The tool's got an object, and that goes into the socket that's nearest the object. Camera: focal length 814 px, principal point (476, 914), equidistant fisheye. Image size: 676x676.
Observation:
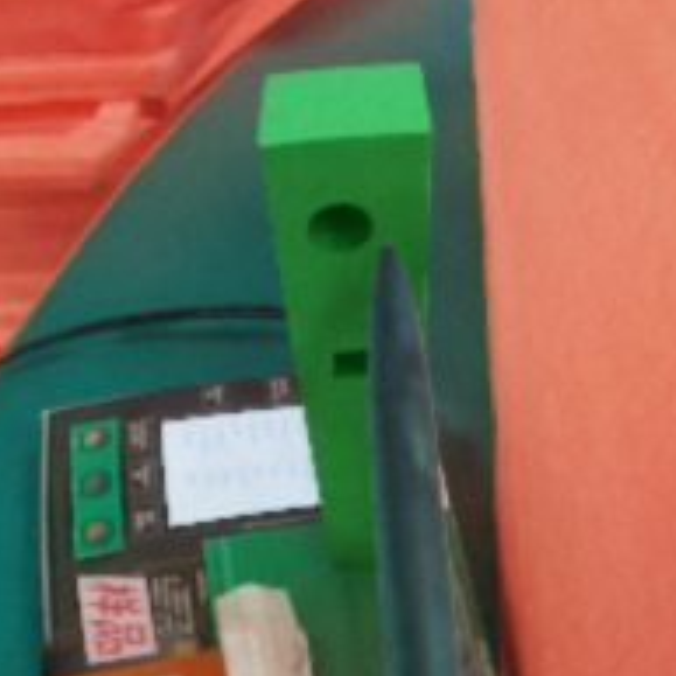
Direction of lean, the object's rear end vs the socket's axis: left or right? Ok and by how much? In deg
left, 0.3°
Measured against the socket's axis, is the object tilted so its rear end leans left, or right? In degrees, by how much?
left, 0.3°
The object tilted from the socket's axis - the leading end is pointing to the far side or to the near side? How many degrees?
near side, 3.4°
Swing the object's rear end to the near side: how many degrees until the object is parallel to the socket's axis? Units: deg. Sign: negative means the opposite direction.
+3.4
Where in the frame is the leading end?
(387, 248)
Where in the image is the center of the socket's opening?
(340, 228)
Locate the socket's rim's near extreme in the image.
(338, 203)
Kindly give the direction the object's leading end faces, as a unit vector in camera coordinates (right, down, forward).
[-0.10, -0.99, 0.03]
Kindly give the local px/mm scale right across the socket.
8.2
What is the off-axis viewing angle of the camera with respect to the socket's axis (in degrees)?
36.0°
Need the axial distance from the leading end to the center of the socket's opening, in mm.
6 mm
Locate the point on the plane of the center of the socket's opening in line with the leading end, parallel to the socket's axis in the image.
(384, 220)
